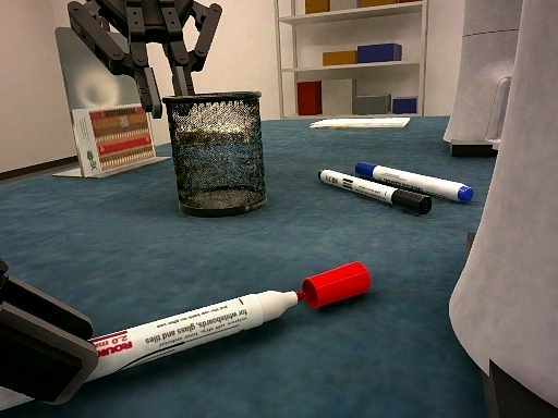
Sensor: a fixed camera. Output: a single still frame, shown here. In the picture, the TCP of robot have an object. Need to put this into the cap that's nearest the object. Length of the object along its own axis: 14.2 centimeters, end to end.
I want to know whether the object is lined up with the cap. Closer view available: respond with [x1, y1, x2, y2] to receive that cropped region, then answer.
[250, 250, 360, 360]
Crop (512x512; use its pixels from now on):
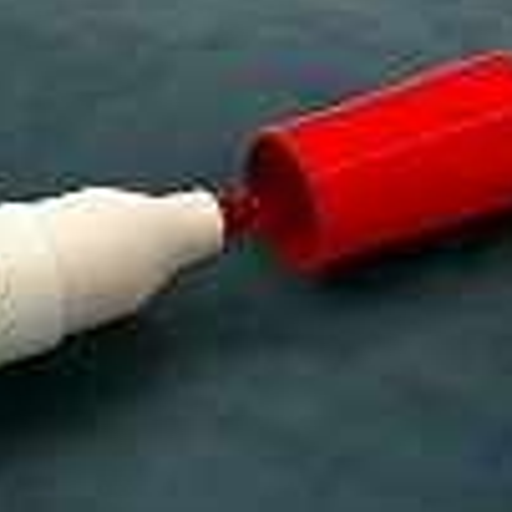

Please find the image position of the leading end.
(258, 205)

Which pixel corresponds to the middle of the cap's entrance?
(281, 200)

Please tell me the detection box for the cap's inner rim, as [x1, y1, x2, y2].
[248, 139, 316, 262]

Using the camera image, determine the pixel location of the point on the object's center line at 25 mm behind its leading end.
(43, 271)

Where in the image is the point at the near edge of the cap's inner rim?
(309, 191)

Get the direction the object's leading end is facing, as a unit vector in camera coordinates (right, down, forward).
[0.88, -0.17, 0.45]

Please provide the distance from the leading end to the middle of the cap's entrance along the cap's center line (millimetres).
4.0 mm

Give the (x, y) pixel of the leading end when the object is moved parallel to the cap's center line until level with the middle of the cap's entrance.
(290, 195)

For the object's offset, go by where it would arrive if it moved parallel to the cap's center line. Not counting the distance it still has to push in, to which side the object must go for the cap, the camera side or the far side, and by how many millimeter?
To the far side, 2.3 mm.

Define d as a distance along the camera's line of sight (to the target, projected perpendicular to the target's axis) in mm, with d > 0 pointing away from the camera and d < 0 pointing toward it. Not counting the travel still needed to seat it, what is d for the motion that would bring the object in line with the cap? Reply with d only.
2.3

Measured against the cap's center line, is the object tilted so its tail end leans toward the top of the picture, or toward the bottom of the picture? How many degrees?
Up, 1 deg

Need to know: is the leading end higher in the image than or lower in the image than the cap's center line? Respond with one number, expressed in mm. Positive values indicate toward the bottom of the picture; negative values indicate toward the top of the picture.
-0.3
